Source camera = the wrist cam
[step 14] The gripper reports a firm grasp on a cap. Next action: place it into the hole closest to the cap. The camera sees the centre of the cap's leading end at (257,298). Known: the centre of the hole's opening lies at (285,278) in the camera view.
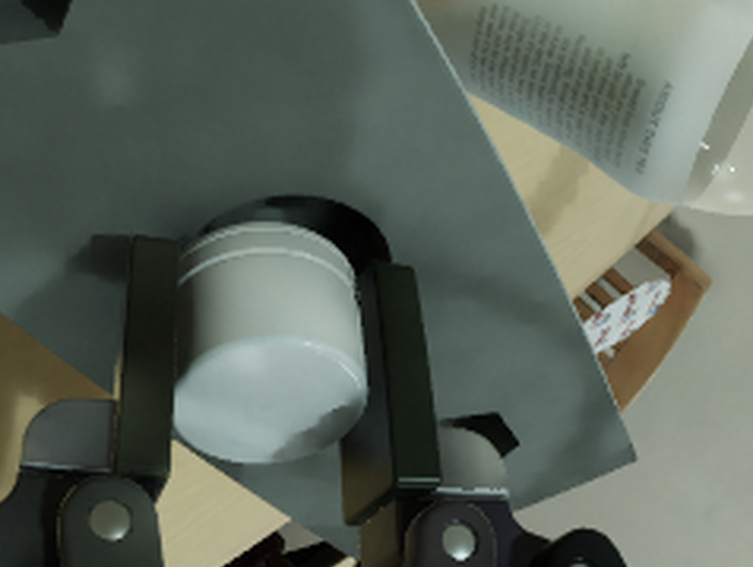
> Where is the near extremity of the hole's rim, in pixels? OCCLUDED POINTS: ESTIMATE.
(277,195)
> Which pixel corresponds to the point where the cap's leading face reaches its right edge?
(356,286)
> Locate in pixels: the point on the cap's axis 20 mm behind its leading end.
(267,392)
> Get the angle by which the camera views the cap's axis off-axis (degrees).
44.0 deg
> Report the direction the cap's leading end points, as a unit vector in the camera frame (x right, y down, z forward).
[-0.04, -0.64, 0.77]
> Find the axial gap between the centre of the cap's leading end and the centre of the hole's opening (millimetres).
3 mm
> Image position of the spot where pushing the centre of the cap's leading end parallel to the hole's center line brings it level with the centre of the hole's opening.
(256,284)
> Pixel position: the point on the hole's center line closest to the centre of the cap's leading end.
(287,293)
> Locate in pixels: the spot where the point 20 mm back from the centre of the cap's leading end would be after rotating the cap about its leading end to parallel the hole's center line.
(267,397)
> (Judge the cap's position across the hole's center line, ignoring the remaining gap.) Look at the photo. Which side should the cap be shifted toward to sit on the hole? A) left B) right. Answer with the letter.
B
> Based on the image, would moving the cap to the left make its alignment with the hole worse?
Yes
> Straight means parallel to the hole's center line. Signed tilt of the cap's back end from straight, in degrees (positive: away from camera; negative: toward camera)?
-3.5°
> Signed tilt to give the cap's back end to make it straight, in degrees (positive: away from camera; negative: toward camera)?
+3.5°
